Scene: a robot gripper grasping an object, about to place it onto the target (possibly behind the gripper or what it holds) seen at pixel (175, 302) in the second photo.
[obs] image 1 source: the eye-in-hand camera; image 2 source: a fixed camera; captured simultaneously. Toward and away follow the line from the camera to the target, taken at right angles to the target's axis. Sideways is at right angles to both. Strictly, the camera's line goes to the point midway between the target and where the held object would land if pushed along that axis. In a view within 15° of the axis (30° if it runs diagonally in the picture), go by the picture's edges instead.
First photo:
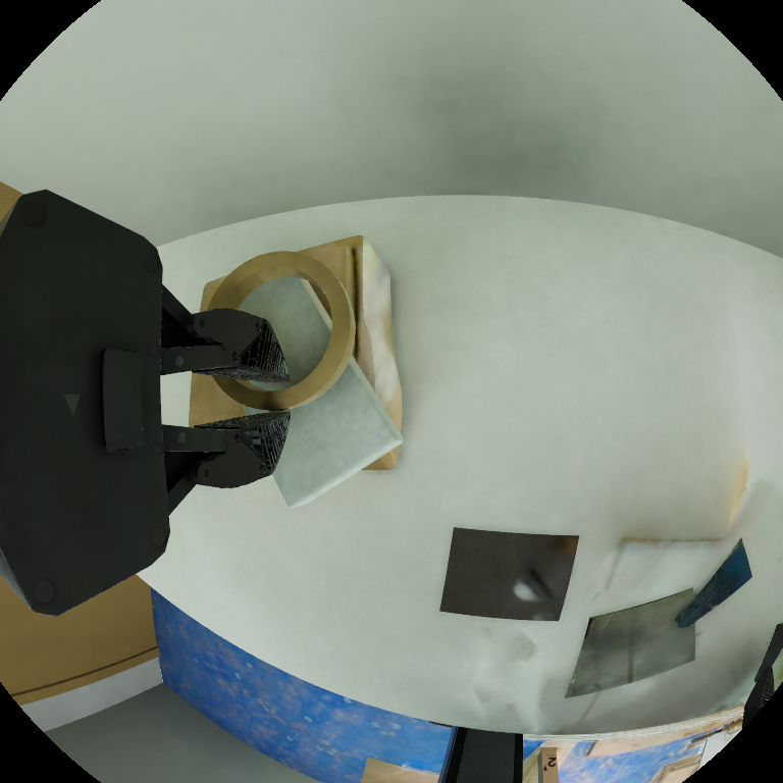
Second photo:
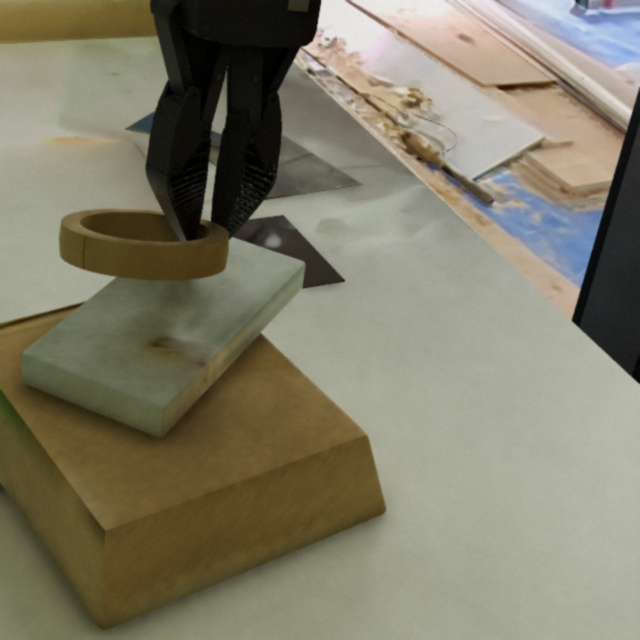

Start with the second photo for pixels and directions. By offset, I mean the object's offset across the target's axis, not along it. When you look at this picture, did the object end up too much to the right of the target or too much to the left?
left
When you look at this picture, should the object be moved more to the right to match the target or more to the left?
right
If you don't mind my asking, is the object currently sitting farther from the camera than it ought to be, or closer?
farther
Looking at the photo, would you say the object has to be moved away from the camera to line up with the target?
No
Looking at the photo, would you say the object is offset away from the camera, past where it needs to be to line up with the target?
Yes
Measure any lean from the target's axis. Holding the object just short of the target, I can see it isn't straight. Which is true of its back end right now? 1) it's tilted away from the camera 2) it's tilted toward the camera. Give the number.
1
